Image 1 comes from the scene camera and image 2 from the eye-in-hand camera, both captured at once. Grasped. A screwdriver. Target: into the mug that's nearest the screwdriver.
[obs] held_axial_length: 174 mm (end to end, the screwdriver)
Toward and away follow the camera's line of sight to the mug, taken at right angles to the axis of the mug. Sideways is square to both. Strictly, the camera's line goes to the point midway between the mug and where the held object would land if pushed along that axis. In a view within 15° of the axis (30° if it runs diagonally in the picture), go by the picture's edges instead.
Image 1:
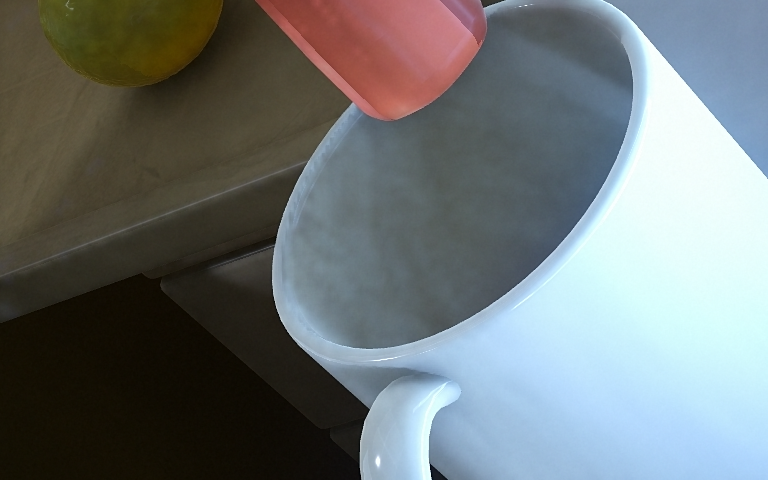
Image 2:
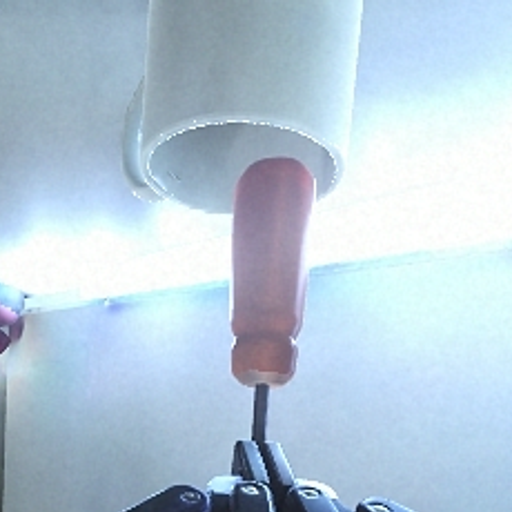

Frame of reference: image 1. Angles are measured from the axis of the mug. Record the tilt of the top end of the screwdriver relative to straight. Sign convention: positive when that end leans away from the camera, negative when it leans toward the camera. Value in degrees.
11°
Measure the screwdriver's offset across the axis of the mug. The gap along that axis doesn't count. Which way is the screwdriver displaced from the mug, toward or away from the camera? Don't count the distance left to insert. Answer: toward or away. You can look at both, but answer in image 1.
away
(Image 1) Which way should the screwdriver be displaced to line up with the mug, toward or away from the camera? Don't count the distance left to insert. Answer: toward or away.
toward
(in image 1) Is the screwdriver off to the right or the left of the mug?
It's off to the right.
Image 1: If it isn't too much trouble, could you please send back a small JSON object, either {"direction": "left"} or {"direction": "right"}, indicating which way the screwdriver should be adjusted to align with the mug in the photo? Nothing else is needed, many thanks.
{"direction": "left"}
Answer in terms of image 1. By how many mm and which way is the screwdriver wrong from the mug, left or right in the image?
11.7 mm right
